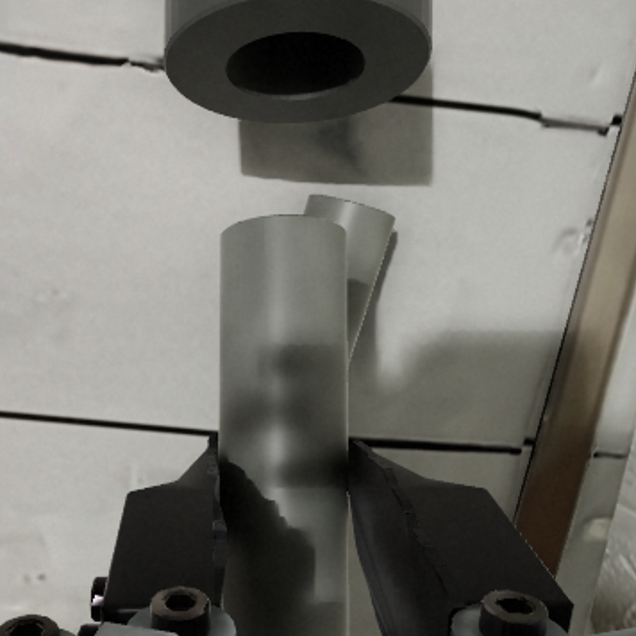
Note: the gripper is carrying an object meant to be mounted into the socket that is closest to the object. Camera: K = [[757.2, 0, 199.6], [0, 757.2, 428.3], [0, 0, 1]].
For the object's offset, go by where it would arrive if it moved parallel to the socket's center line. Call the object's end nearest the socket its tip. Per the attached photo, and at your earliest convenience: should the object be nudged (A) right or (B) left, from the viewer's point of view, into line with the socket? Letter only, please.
A
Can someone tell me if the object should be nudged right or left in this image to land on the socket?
It should be nudged right.
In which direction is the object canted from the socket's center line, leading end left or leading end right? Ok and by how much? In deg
1° left
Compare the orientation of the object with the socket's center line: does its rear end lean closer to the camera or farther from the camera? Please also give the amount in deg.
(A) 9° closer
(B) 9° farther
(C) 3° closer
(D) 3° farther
C
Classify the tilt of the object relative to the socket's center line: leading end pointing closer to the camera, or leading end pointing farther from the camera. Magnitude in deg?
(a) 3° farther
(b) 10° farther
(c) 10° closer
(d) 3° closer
a
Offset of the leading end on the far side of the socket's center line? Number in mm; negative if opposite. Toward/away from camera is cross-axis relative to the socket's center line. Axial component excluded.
+2
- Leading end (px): (282, 235)
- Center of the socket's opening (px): (294, 69)
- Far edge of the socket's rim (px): (293, 100)
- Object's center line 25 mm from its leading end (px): (282, 380)
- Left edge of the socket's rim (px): (225, 72)
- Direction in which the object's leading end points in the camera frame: [0.01, -1.00, 0.07]
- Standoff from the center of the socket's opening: 28 mm
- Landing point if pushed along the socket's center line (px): (284, 75)
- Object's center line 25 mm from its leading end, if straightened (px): (280, 380)
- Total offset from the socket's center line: 3 mm
